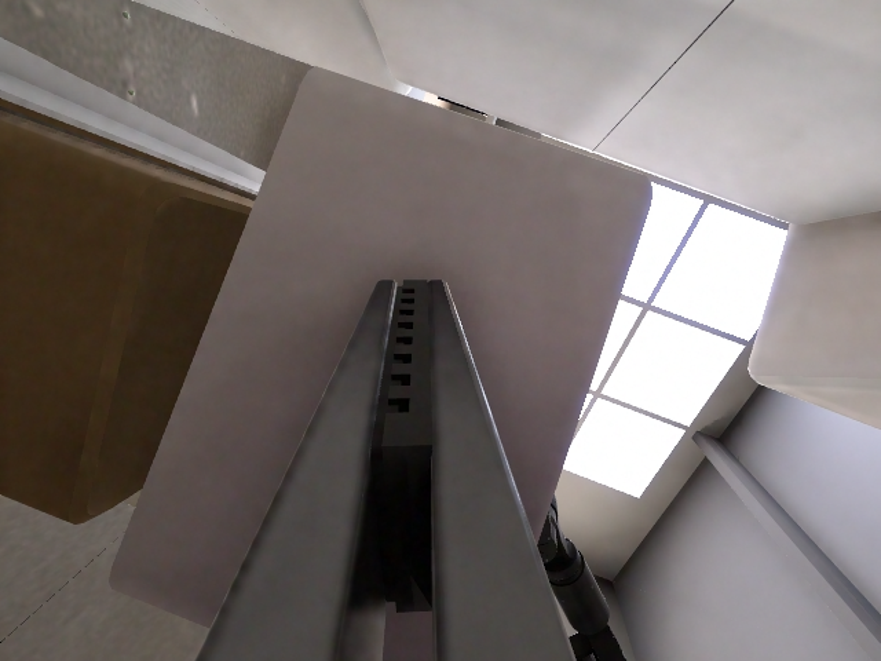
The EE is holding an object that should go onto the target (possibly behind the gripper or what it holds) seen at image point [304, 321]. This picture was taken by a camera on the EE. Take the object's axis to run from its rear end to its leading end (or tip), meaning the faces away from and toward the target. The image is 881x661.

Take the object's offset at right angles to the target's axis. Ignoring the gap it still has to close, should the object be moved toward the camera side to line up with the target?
Yes

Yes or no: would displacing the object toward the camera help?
Yes
